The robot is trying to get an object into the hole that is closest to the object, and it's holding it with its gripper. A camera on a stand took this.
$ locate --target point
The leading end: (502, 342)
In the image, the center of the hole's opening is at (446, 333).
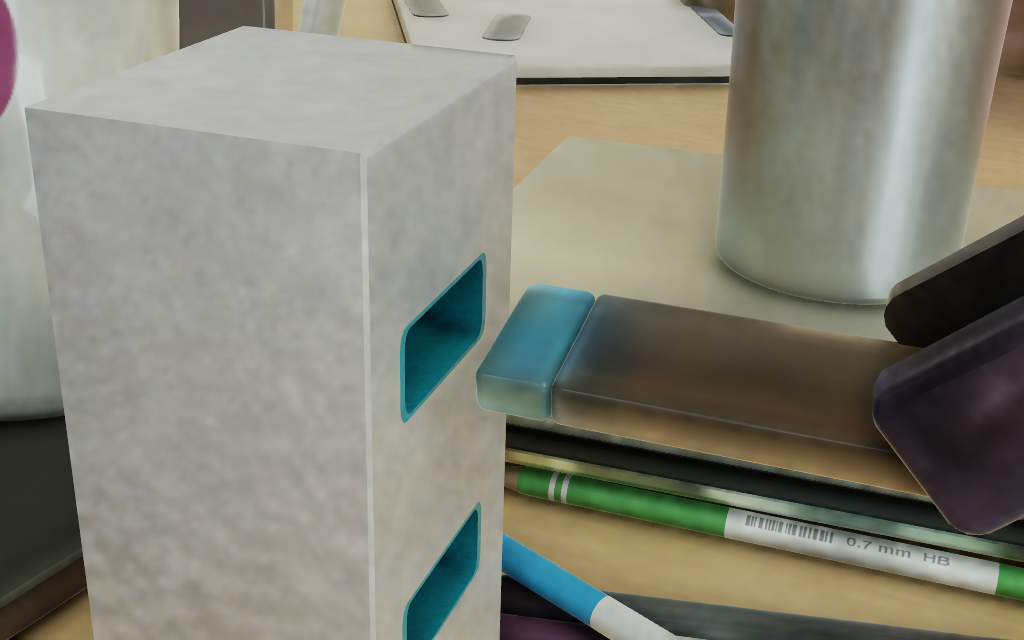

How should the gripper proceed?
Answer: Roll the object 11° clockwise, as seen from its back end. Then push it straight in.
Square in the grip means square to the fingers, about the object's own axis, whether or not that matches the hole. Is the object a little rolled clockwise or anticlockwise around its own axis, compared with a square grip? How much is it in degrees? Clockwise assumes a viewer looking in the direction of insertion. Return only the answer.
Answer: 11° anticlockwise
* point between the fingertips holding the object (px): (915, 398)
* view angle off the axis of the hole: 70°
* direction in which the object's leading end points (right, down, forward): [-0.94, -0.16, 0.29]
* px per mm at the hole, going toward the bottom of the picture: 7.0
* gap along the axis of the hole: 8.5 mm
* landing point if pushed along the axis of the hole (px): (446, 332)
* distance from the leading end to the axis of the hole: 0.2 mm
